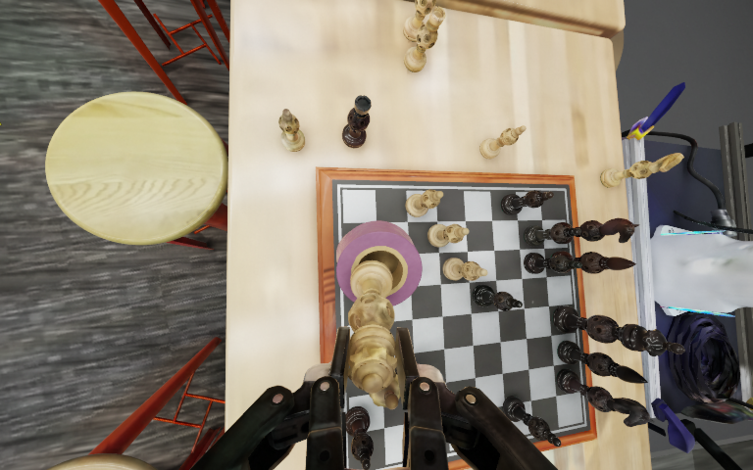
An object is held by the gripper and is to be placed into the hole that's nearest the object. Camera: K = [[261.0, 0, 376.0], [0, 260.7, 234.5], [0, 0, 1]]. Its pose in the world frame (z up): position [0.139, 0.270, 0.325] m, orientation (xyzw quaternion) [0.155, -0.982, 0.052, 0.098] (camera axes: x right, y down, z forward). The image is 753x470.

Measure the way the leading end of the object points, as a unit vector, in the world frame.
[-0.02, -0.41, -0.91]

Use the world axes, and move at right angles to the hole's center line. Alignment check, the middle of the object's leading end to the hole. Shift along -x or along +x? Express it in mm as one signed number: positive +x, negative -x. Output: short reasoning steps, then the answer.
Move right ≈ 7.9 mm, along [-0.89, -0.42, 0.19]
Move to the far side ≈ -4.2 mm, along [-0.46, 0.80, -0.37]
x: 7.9 × -0.89 + -4.2 × -0.46 = -5.1 mm
Answer: -5.1

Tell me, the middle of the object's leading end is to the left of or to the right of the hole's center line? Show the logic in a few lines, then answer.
Leading end at [371, 279], hole at [379, 272]
Gap along the axis ≈ 2.7 mm
Pushed straight in, it lands at [371, 278]
Its miss has a component of 9.0 px left
Scale that way ≈ 1.14 px/mm
Offset = 9.0 / 1.14 = 7.9 mm
Answer: Left

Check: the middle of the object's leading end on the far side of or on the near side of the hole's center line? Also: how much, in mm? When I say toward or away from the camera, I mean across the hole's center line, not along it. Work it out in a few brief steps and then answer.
Leading end at [371, 279], hole at [379, 272]
Gap along the axis ≈ 2.7 mm
Pushed straight in, it lands at [371, 278]
Its miss has a component of 4.2 px to the far side
Scale that way ≈ 1.01 px/mm
Offset = 4.2 / 1.01 = 4.2 mm
Answer: 4.2 mm to the far side

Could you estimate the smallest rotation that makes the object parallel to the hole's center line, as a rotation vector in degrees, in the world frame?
[-1, -1, 1]

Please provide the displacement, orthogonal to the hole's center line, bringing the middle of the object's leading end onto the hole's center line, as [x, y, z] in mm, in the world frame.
[-5.1, -6.7, 3.1]

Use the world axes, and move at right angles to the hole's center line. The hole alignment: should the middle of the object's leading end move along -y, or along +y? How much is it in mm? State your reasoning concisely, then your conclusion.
Move right ≈ 7.9 mm, along [-0.89, -0.42, 0.19]
Move to the far side ≈ -4.2 mm, along [-0.46, 0.80, -0.37]
y: 7.9 × -0.42 + -4.2 × 0.8 = -6.7 mm
Answer: 6.7 mm -y

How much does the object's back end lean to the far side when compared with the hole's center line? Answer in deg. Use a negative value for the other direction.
-1

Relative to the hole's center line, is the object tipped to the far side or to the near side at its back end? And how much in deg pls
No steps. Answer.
1° to the near side
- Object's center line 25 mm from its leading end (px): [372, 294]
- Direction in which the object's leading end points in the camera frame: [-0.05, -0.32, 0.95]
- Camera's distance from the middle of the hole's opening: 23.0 cm
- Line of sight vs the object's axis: 28°
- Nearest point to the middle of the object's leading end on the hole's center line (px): [380, 274]
